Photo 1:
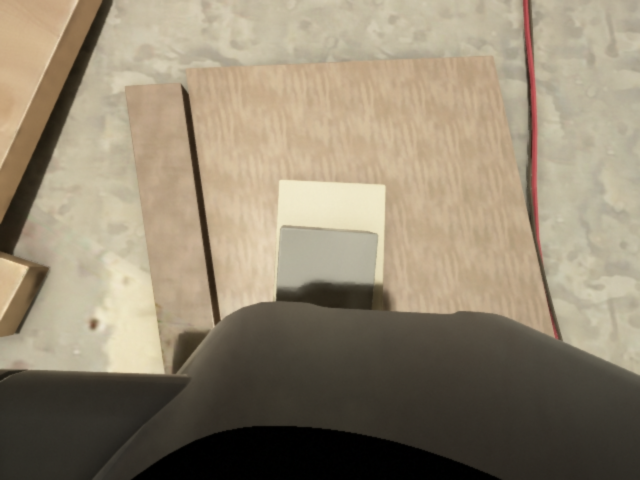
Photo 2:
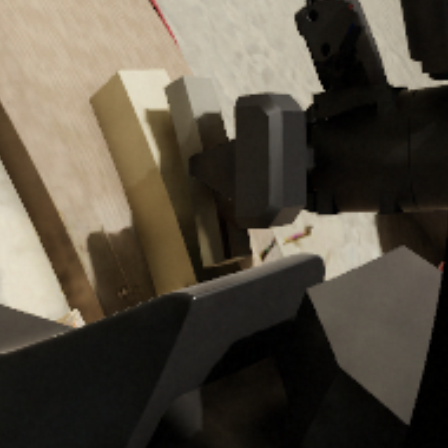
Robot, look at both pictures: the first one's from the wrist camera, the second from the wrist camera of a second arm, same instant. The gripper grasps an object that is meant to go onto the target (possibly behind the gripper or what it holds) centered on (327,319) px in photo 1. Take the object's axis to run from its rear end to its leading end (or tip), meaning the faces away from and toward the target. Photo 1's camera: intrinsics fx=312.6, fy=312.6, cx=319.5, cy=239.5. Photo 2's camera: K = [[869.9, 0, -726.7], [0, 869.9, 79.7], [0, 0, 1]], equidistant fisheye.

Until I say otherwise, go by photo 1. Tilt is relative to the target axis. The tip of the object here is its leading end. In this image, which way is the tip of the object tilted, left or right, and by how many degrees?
Left, 4 degrees
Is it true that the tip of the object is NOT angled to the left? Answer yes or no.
no
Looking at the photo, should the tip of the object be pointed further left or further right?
It should be pointed further right.
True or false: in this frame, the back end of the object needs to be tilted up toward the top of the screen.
True
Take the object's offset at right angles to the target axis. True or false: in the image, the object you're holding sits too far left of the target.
True
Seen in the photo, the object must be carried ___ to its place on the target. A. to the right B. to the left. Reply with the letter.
A
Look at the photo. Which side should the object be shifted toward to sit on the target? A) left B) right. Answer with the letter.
B
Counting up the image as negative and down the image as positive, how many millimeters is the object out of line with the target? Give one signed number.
+7.4 mm
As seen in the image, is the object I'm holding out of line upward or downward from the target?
downward
